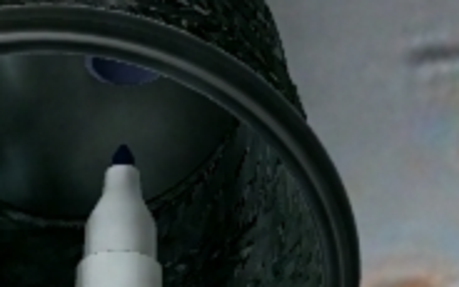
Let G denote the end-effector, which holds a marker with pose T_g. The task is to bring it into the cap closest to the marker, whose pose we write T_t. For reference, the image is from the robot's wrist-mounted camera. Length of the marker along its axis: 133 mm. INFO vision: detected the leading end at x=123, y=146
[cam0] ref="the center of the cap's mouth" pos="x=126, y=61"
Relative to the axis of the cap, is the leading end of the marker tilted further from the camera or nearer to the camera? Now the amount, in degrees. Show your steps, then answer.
If it were straight, the marker would be seen about 59° from end-on
It's seen about 55° from end-on
Its rear end leans 59 - 55 = 4° nearer to the camera, so its leading end points further from the camera
Final answer: 4 degrees further
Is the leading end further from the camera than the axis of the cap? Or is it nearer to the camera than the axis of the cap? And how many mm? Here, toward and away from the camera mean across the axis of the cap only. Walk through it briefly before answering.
Leading end at x=123, y=146, cap at x=126, y=61
Gap along the axis ≈ 16.4 mm
Pushed straight in, it lands at x=126, y=70
Its miss has a component of 9.1 px further from the camera
Scale that way ≈ 3.28 px/mm
Offset = 9.1 / 3.28 = 2.8 mm
Final answer: 2.8 mm further
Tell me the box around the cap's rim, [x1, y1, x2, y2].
[91, 38, 162, 82]
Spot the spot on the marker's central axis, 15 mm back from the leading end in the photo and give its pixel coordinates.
x=120, y=216
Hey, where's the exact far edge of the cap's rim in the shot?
x=126, y=83
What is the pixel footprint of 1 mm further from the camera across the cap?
3.3
